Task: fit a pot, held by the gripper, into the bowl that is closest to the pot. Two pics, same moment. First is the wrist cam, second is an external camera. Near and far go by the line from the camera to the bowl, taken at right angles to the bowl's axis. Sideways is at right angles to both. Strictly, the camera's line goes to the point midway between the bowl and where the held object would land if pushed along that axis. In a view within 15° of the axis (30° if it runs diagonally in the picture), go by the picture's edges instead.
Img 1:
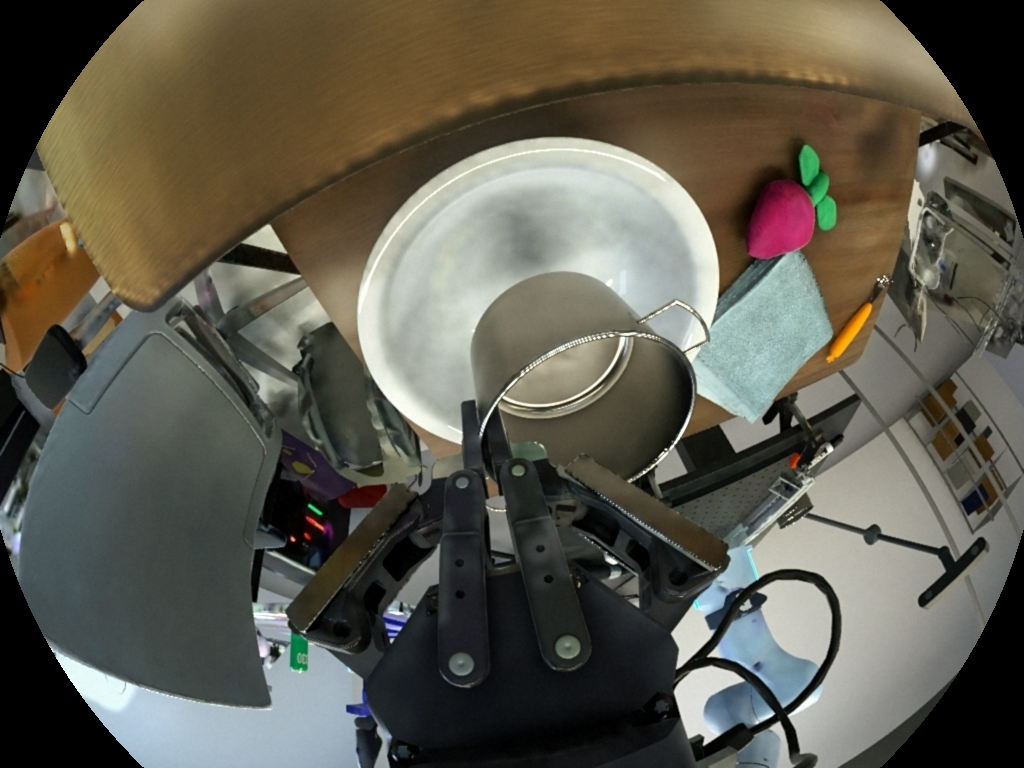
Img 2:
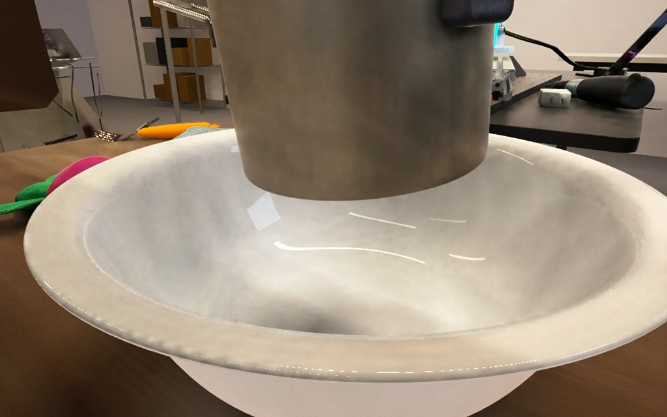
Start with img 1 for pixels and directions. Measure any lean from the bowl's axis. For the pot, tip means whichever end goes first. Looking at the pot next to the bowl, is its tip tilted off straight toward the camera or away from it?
Its tip is tilted off away from the camera.
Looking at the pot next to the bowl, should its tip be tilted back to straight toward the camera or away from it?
Its tip should be tilted back toward the camera.
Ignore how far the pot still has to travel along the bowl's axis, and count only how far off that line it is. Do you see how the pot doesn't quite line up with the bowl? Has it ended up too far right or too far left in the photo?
It's ended up too far left.
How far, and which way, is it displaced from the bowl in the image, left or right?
3.0 mm left
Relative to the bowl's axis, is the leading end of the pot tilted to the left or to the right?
Left
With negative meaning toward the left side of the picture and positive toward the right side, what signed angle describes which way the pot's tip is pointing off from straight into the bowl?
-4°
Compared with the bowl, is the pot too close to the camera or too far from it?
Too far
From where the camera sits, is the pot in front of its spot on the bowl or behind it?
behind
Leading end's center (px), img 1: (553, 348)
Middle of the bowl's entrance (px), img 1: (554, 336)
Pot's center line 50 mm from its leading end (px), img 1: (583, 409)
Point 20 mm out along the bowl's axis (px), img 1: (563, 359)
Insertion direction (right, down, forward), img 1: [-0.14, -0.69, 0.71]
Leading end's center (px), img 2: (362, 155)
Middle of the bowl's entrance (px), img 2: (352, 171)
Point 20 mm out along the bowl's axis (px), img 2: (353, 119)
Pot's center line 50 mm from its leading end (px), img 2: (350, 11)
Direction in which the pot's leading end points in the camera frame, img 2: [0.11, 0.90, 0.41]
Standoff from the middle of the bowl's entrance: 6.4 mm
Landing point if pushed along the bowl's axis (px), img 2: (361, 170)
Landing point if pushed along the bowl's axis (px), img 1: (550, 341)
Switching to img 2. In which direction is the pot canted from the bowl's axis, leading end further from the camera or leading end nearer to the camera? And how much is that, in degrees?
Further, 3°
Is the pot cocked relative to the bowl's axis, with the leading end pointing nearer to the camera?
No
